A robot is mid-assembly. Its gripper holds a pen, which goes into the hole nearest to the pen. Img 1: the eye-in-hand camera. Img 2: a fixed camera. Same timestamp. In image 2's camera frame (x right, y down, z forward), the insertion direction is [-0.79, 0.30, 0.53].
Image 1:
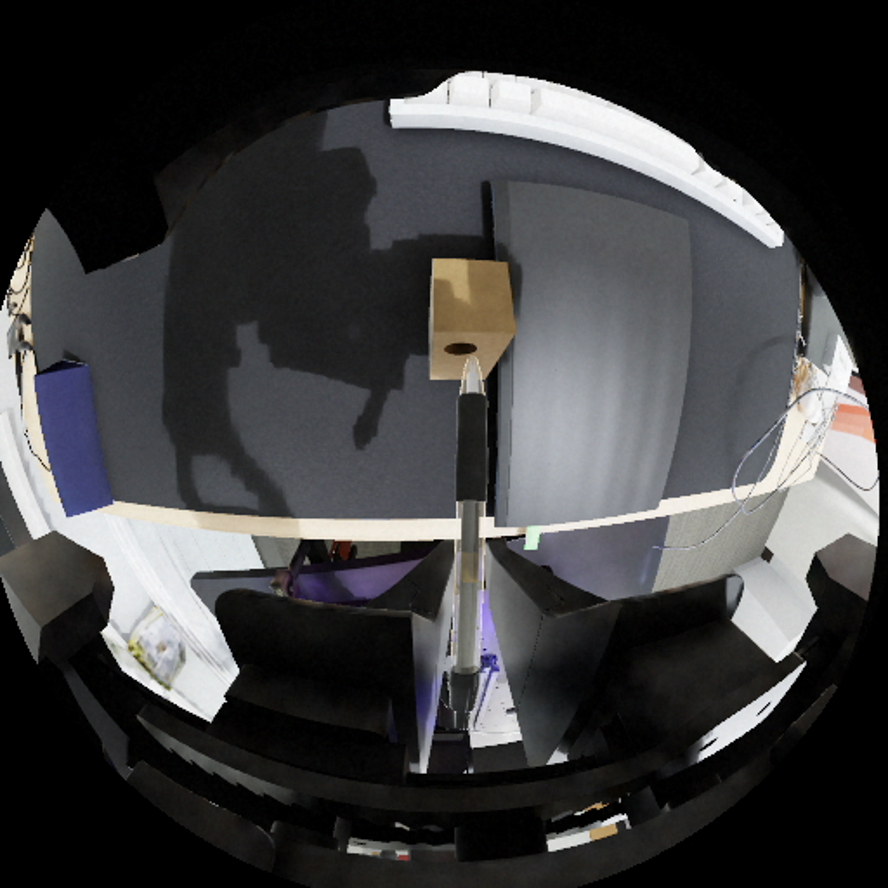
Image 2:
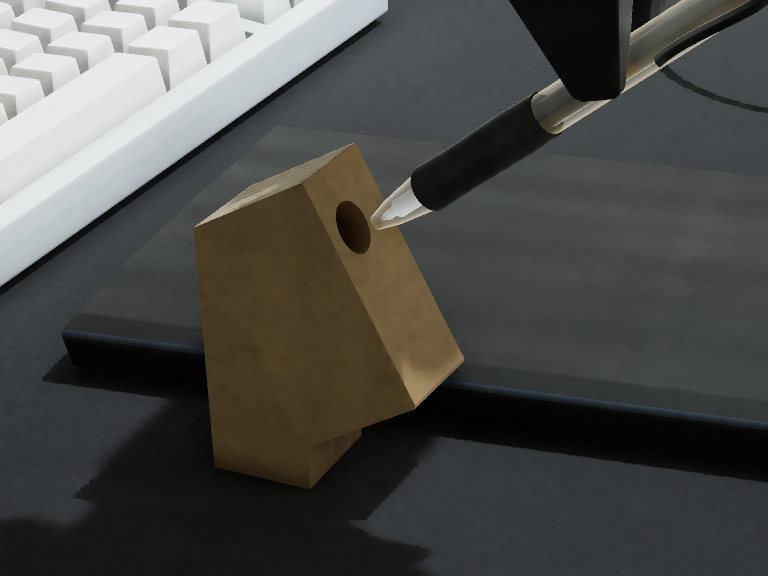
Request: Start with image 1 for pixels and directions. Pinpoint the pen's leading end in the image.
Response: (472, 358)

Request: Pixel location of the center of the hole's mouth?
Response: (460, 349)

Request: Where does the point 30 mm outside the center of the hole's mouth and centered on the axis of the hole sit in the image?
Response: (463, 425)

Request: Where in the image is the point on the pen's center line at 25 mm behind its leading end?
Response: (472, 418)

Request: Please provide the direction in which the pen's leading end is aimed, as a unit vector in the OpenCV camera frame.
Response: [0.03, -0.97, 0.25]

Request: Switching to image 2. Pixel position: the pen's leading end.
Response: (376, 222)

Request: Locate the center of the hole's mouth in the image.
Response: (353, 227)

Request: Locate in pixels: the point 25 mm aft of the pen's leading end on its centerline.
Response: (451, 174)

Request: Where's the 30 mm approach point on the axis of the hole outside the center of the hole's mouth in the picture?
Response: (459, 185)

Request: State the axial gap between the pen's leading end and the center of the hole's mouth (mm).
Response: 3.1

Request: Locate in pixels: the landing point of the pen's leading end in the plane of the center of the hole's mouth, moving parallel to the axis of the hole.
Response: (365, 227)

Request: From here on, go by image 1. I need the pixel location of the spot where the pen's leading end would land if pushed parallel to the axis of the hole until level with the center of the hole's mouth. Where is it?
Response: (471, 350)

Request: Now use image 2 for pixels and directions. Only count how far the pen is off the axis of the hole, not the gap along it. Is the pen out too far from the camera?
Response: Yes

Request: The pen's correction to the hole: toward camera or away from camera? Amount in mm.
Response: Toward camera, 4.9 mm.

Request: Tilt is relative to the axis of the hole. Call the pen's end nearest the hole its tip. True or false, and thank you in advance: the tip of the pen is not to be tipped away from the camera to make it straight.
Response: True

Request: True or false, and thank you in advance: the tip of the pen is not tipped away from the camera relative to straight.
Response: False

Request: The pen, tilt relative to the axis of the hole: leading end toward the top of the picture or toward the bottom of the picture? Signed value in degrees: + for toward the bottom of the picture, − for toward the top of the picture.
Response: 9

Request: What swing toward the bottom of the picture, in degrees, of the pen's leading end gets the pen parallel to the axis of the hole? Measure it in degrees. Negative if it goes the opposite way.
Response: -9
